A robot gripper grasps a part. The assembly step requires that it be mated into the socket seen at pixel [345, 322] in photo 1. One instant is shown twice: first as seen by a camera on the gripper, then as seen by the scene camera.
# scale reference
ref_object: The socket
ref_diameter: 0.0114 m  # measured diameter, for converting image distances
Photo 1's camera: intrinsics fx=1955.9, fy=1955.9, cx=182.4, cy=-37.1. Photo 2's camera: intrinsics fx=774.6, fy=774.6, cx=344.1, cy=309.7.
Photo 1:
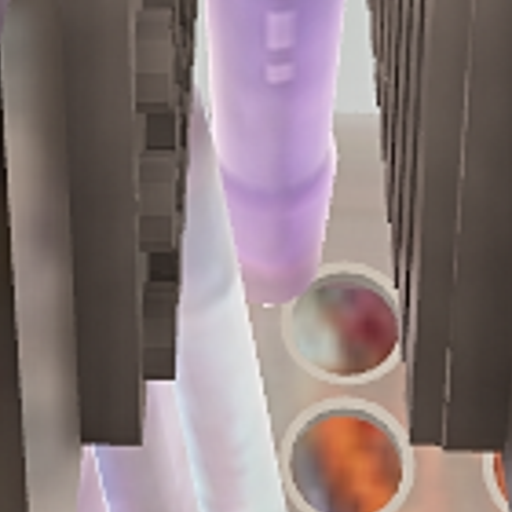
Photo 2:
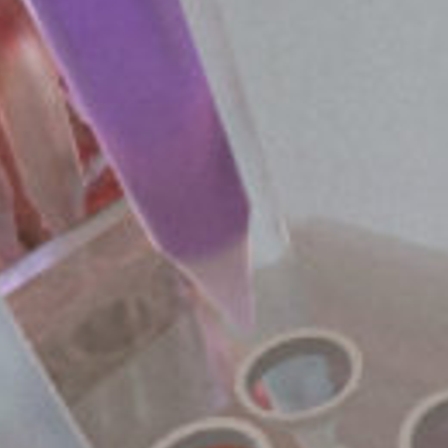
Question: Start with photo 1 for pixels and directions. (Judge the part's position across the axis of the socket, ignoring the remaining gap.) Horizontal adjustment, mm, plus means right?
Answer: 8.4 mm
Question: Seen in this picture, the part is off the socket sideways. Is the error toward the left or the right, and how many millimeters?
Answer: Toward the left, 8.4 mm
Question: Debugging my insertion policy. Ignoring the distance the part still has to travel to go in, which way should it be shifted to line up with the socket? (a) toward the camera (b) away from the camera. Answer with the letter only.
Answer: a
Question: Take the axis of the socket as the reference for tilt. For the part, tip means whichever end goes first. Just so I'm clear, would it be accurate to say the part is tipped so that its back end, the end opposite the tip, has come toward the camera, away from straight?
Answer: Yes
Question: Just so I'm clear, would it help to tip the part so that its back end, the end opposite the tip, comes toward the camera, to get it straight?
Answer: No
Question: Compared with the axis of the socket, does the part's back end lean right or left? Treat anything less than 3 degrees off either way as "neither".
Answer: neither
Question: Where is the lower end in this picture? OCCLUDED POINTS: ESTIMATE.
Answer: (267, 300)
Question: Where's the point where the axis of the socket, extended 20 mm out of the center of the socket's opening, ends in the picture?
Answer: (353, 245)
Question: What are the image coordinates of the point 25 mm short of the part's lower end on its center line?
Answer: (269, 225)
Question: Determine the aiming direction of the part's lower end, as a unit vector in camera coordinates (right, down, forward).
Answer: [0.03, 0.44, 0.90]
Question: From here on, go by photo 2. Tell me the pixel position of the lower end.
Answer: (249, 332)
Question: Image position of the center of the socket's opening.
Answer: (298, 371)
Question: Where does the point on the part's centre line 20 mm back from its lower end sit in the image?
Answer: (186, 187)
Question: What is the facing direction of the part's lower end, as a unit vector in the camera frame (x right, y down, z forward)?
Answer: [0.22, 0.70, 0.68]
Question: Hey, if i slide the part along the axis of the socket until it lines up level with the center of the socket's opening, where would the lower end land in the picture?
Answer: (251, 338)
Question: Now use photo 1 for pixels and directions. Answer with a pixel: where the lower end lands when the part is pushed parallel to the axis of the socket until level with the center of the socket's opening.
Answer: (267, 303)
